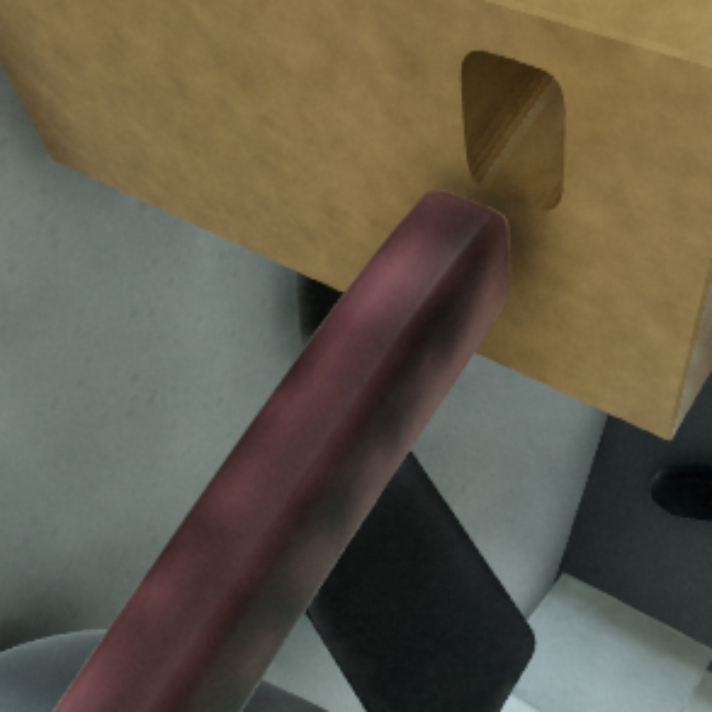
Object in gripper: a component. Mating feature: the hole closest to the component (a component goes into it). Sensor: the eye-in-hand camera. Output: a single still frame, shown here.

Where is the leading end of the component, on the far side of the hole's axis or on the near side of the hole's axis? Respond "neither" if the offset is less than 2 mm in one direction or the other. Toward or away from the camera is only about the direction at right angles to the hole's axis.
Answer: Far side
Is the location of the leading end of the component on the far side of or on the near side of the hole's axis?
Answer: Far side
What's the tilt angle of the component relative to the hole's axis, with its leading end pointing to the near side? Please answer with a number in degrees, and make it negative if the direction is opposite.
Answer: 4.4
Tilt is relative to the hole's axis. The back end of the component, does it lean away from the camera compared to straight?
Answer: Yes
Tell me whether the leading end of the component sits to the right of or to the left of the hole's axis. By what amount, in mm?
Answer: Right, 3 mm
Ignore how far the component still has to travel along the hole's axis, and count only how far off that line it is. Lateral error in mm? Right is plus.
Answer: 3 mm
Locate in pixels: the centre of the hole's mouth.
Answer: (512, 135)
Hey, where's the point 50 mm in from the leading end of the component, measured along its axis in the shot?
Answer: (188, 649)
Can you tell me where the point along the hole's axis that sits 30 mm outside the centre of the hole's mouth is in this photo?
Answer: (349, 368)
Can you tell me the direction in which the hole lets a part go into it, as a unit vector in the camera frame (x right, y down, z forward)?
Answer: [0.57, -0.77, 0.30]
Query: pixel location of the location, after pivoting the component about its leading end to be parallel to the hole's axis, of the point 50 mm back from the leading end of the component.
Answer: (190, 647)
